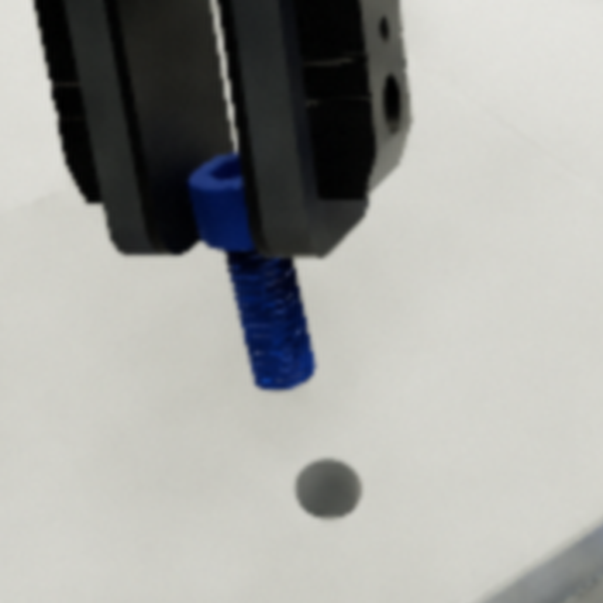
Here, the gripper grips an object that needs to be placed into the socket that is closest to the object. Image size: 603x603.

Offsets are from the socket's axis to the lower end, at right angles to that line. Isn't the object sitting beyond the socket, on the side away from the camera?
Yes
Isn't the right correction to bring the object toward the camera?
Yes
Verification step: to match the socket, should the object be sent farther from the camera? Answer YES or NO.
NO
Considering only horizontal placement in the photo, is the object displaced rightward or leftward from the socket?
It's displaced leftward.
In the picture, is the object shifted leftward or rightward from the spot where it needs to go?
It's shifted leftward.
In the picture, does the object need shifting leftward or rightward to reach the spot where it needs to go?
It needs shifting rightward.
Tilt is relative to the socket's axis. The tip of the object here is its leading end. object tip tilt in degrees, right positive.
7
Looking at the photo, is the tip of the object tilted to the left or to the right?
To the right.
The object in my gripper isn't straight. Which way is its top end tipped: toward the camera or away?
Away from the camera.
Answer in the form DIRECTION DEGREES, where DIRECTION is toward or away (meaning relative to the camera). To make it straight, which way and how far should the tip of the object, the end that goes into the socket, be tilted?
away 20
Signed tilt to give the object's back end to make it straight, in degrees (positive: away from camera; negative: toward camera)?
-20°
